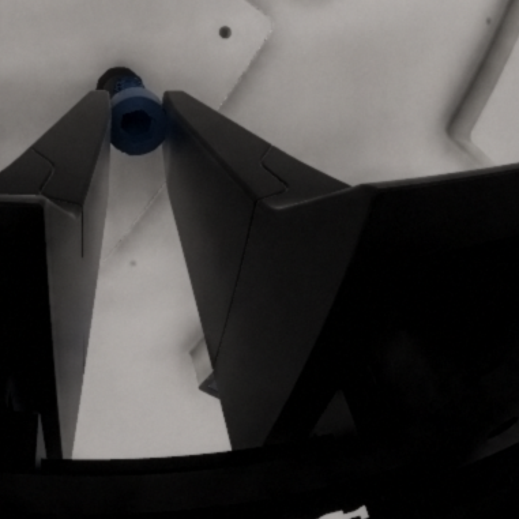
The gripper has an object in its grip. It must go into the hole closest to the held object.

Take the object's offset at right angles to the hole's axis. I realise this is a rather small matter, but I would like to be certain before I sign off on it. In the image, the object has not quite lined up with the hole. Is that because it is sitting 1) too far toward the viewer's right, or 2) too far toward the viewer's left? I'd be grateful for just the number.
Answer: 1
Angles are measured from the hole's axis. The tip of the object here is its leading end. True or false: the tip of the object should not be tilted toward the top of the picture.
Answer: True
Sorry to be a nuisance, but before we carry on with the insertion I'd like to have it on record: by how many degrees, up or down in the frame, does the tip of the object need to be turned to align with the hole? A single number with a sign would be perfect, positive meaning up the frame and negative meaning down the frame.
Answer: -10°
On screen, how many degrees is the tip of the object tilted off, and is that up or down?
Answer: 10°, up
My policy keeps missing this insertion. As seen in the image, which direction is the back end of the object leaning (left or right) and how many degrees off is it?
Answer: Right, 2 degrees
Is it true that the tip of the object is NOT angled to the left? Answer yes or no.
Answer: no
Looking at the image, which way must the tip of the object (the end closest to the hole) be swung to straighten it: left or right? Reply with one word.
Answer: right
